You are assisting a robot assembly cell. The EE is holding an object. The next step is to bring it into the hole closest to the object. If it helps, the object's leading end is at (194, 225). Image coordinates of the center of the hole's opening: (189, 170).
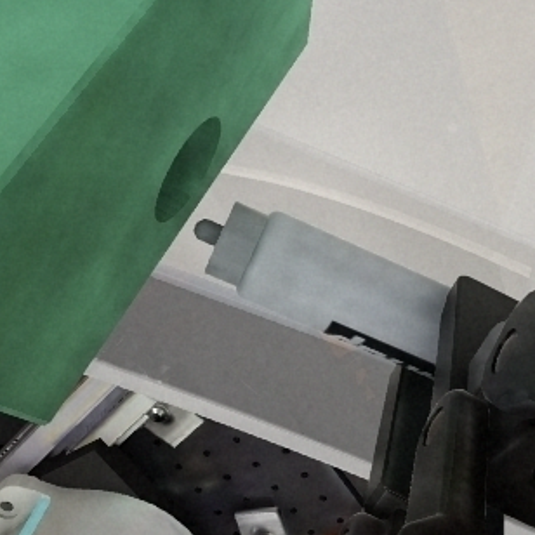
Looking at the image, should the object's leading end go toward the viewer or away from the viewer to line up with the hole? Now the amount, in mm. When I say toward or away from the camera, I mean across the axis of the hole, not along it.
8 mm toward
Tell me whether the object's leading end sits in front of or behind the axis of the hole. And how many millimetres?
8 mm behind
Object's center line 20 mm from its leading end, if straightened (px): (290, 278)
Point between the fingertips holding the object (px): (475, 349)
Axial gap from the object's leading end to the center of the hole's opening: 4 mm
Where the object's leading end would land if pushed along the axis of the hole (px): (177, 216)
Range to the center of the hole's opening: 13.0 cm
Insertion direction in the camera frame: [-0.88, -0.48, 0.05]
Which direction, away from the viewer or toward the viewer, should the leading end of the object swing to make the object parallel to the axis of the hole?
Away
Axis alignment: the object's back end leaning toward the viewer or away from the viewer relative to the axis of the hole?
Away
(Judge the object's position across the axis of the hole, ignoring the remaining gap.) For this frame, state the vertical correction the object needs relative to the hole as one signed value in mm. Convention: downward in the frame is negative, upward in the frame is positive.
+8 mm
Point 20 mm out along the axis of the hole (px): (290, 225)
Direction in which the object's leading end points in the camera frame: [-0.90, -0.41, -0.14]
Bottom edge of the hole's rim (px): (159, 222)
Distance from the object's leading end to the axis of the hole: 12 mm
